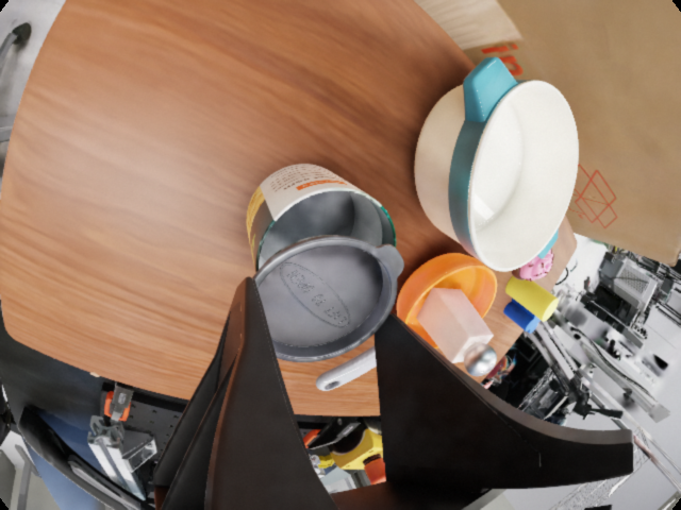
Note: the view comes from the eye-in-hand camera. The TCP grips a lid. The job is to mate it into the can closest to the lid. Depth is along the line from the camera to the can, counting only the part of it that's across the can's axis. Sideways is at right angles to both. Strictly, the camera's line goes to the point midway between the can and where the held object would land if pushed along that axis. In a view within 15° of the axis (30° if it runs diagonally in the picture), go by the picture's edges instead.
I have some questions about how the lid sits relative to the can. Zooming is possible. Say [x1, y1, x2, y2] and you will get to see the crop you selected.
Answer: [220, 140, 510, 430]
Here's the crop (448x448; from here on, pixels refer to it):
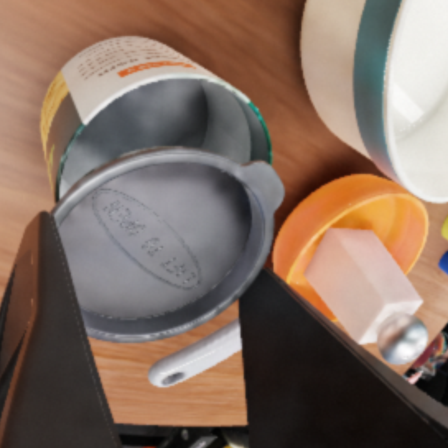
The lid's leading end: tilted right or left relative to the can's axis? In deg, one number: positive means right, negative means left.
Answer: 4
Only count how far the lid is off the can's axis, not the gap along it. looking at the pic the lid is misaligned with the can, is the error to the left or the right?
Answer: to the left
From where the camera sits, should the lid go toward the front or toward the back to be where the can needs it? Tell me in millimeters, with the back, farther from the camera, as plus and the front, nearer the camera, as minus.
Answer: -8.7 mm
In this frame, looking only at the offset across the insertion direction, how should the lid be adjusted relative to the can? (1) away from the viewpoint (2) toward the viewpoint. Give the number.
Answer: 2
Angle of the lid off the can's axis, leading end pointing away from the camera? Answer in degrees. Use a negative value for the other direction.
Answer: -2
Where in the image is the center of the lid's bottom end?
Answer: [153, 243]
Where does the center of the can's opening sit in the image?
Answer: [171, 188]
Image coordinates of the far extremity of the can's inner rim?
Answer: [211, 258]
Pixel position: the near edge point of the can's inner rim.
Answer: [119, 94]
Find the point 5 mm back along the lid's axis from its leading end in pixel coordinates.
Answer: [157, 255]
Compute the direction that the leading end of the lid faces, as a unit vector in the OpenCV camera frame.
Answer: [-0.31, -0.51, 0.80]
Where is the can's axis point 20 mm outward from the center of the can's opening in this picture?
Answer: [199, 227]
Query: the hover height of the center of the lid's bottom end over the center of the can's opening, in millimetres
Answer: 5.5 mm
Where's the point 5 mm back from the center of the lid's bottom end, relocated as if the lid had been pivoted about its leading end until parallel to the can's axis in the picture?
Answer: [158, 254]
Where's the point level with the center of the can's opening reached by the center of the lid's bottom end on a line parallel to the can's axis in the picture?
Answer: [147, 232]
